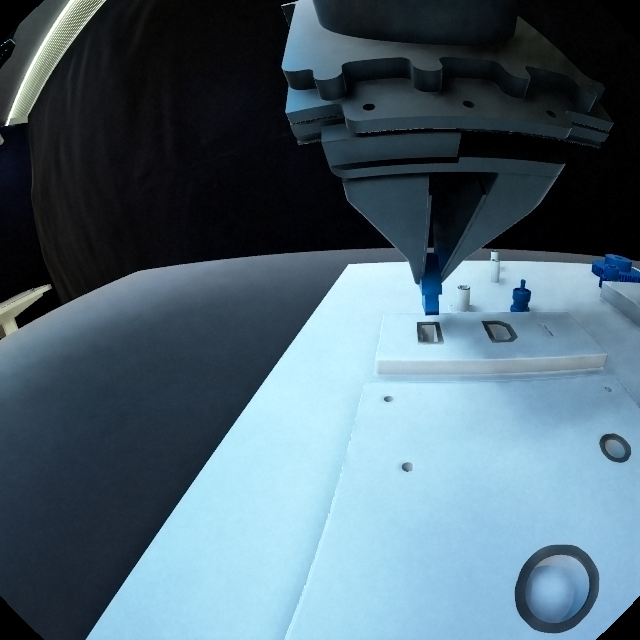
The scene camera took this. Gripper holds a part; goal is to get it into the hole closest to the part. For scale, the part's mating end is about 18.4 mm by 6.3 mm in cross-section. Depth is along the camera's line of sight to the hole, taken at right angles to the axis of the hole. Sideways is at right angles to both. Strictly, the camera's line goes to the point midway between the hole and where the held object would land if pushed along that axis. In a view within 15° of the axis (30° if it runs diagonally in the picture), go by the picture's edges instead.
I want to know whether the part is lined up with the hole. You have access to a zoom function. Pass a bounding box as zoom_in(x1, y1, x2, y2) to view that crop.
zoom_in(370, 220, 530, 380)
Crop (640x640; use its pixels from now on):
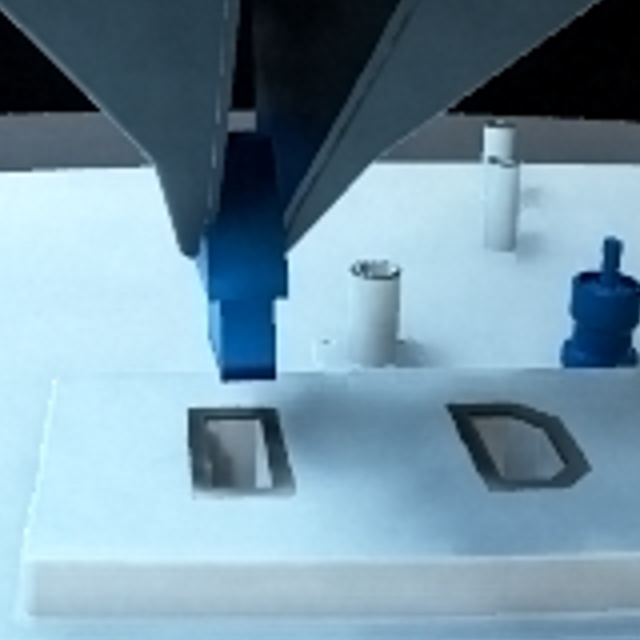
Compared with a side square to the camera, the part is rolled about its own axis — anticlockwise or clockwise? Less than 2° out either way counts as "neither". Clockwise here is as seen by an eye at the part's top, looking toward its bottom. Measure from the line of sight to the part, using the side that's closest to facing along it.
anticlockwise
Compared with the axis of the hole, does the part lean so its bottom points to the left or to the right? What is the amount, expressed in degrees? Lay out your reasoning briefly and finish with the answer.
Bottom at (240, 357)
20 mm back along its center line: (234, 192)
If it were straight, that would be at (239, 195)
The difference has a component of 4.7 px to the left
At about 8.49 px/mm, that's 4.7 / 8.49 = 0.6 mm
Its top leans asin(0.6 / 20) = 2° that way, so its bottom points to the right
So: right, 2°
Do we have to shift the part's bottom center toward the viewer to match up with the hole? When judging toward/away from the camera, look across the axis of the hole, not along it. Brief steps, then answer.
Bottom at (240, 357), hole at (237, 448)
Gap along the axis ≈ 11.3 mm
Pushed straight in, it lands at (238, 441)
Its miss has a component of 7.6 px away from the viewer
Scale that way ≈ 3.66 px/mm
Offset = 7.6 / 3.66 = 2.1 mm
So: yes
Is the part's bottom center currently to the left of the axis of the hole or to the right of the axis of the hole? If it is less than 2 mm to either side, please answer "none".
none
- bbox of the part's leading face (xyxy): [207, 334, 275, 382]
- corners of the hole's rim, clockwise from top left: (204, 414), (260, 414), (274, 486), (210, 487)
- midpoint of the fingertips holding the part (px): (225, 207)
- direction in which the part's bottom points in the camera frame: [0.13, 0.94, 0.31]
